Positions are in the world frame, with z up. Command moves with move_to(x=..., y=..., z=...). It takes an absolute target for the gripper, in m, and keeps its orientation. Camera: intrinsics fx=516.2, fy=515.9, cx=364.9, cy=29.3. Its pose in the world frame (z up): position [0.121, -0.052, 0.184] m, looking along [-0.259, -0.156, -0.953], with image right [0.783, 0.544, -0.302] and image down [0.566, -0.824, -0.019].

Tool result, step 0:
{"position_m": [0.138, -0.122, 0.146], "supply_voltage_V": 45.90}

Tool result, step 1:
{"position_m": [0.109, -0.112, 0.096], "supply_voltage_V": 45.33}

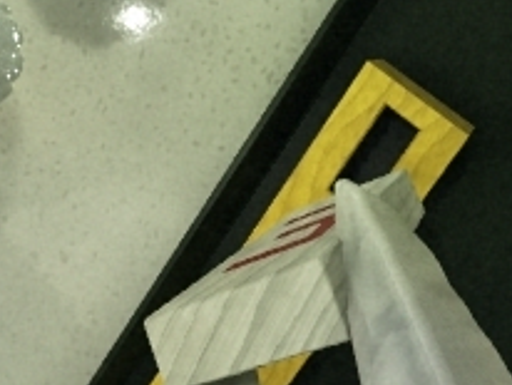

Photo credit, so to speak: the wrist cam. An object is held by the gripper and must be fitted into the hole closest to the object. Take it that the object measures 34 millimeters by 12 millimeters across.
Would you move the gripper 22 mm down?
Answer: move_to(x=0.109, y=-0.112, z=0.074)

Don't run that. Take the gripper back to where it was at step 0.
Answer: move_to(x=0.138, y=-0.122, z=0.146)
